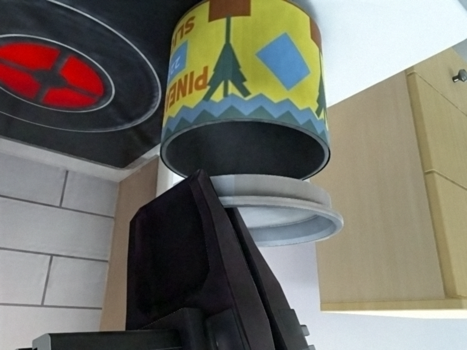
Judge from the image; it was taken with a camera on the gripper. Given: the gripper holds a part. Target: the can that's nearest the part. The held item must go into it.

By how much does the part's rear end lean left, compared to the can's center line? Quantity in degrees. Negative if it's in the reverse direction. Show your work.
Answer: Leading end at (245, 203)
10 mm back along its center line: (245, 231)
If it were straight, that would be at (245, 231)
The difference has a component of 0.5 px right
At about 2.92 px/mm, that's 0.5 / 2.92 = 0.2 mm
Its rear end leans asin(0.2 / 10) = 1° that way, so its leading end points left
Final answer: -1
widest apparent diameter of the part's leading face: 168 px
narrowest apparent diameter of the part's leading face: 49 px
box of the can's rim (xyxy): [165, 121, 324, 187]
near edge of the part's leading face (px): (246, 173)
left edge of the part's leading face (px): (163, 203)
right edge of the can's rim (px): (323, 161)
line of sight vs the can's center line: 66°
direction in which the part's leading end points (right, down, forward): [0.01, -0.93, 0.36]
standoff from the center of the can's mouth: 17.6 mm
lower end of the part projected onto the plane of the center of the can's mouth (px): (246, 157)
